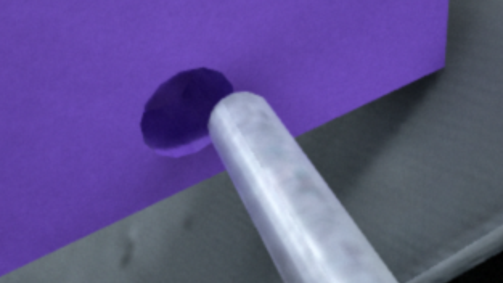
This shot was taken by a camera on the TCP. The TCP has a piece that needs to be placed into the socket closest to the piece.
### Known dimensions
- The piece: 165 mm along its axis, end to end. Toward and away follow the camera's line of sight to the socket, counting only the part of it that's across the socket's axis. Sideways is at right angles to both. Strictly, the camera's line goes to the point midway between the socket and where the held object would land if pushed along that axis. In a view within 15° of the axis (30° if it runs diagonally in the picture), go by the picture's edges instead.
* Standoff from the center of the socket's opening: 6 mm
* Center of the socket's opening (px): (189, 113)
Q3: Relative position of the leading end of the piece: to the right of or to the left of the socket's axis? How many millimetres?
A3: Right, 5 mm
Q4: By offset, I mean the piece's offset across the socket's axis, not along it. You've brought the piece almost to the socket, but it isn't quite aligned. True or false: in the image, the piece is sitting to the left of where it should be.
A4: False
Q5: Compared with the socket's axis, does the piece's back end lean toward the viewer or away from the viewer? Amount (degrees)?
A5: Toward, 9.0°
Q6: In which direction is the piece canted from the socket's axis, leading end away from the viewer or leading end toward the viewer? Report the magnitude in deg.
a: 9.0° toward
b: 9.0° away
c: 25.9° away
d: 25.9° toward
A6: b
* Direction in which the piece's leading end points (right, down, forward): [-0.23, -0.38, 0.89]
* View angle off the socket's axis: 42.4°
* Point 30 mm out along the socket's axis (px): (314, 262)
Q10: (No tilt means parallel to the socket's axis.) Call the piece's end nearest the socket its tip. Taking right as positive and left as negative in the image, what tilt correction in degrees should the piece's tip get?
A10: -8.1°
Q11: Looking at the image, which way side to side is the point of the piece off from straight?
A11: Right
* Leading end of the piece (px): (237, 116)
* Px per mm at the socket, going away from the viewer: 5.2
